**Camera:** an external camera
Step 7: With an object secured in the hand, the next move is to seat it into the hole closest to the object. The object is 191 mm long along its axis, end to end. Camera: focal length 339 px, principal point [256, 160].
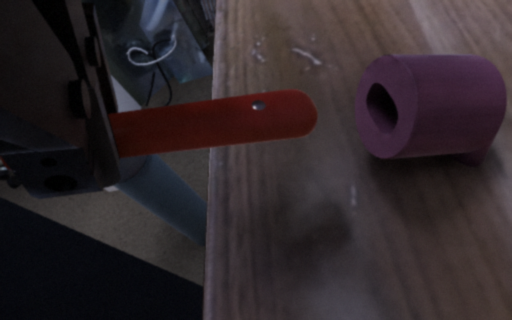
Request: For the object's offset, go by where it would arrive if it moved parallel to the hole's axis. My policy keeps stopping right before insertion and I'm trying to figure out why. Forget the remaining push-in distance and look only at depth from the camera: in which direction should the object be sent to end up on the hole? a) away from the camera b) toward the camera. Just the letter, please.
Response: b

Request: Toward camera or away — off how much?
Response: 1.6 mm away from the camera.

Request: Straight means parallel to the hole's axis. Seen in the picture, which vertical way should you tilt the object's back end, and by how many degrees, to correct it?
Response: Up, 3.8°

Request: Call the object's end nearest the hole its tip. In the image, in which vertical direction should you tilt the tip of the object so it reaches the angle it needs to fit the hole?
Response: Down
